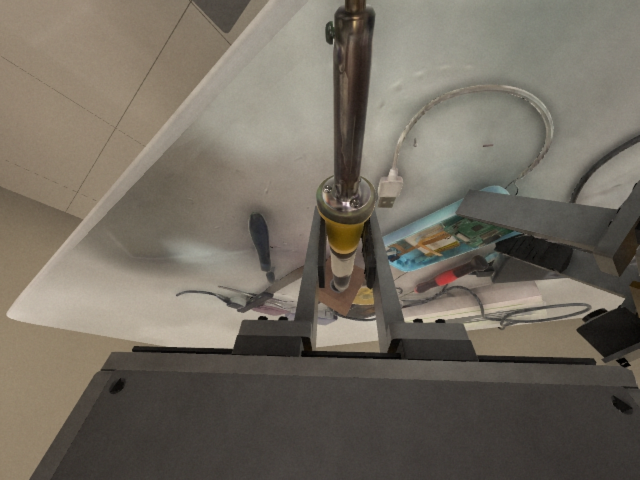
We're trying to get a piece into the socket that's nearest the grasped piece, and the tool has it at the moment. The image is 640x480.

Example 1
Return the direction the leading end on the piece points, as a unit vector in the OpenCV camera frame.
[0.05, 0.54, 0.84]

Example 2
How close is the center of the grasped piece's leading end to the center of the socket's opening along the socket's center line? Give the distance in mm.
10.6 mm

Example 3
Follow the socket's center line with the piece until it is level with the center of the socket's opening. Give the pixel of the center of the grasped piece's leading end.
(339, 292)

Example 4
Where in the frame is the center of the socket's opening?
(338, 284)

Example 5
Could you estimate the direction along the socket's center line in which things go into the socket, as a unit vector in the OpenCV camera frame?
[-0.06, 0.54, 0.84]

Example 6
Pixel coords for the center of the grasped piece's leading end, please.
(341, 288)

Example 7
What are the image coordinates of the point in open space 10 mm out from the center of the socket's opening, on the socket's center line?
(339, 280)

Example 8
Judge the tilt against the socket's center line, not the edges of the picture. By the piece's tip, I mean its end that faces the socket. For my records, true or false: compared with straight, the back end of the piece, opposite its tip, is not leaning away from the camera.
True

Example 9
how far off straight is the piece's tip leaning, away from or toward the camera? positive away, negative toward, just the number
+2°

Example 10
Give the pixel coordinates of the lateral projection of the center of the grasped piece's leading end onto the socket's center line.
(339, 280)

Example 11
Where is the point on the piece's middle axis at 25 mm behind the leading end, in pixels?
(341, 278)

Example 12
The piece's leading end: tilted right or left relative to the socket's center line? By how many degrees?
6° right

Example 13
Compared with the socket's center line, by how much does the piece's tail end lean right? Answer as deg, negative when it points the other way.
-6

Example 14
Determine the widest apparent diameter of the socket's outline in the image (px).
14

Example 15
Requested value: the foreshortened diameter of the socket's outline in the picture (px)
13

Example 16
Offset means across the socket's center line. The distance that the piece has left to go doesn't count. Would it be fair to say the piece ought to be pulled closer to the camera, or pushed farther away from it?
pushed

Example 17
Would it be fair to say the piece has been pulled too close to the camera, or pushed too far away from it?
pulled
